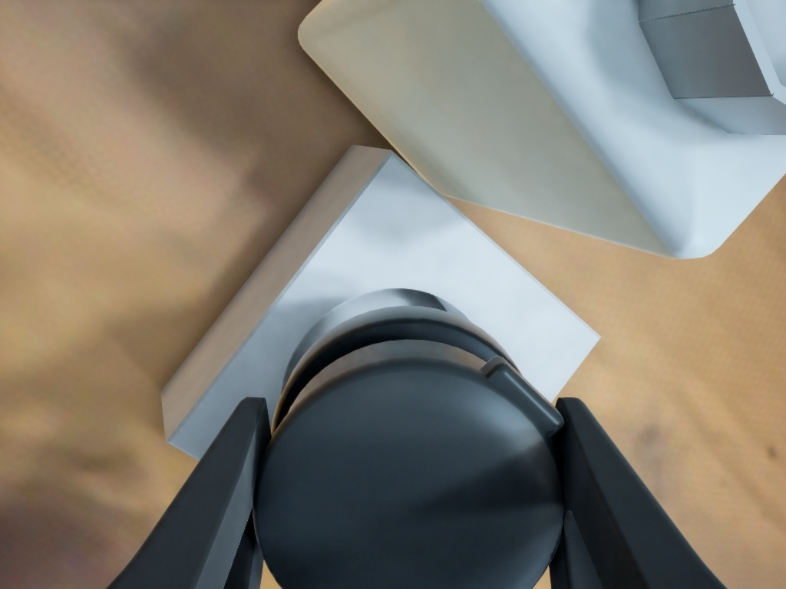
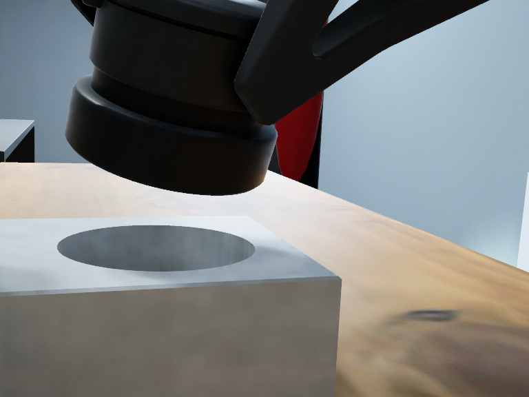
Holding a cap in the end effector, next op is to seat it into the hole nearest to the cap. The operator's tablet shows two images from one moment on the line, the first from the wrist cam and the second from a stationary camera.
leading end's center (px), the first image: [405, 423]
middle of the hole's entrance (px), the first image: [390, 393]
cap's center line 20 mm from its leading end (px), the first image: [413, 471]
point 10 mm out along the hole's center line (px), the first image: [407, 411]
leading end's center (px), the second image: [167, 155]
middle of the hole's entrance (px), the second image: [158, 244]
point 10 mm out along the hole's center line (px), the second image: [159, 202]
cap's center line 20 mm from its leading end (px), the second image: [186, 66]
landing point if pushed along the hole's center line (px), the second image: [165, 250]
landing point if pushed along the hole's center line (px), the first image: [369, 382]
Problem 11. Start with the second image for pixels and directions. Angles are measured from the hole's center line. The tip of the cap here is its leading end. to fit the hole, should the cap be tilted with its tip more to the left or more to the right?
right
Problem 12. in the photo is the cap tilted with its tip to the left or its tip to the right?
left
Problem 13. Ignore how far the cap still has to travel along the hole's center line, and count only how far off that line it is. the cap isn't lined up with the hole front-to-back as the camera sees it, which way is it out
forward, toward the camera
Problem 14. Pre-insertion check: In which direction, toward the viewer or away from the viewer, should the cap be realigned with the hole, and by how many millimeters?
Away from the viewer, 5 mm
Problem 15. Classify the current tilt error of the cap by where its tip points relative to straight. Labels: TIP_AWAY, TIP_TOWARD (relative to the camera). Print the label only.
TIP_AWAY
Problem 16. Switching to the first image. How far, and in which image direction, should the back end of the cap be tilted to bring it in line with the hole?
16° to the right
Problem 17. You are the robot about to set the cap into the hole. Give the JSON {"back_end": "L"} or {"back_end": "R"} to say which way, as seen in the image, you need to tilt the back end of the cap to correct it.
{"back_end": "R"}
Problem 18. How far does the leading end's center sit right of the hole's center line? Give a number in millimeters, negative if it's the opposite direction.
-5
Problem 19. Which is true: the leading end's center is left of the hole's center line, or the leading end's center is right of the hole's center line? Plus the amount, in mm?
5 mm left
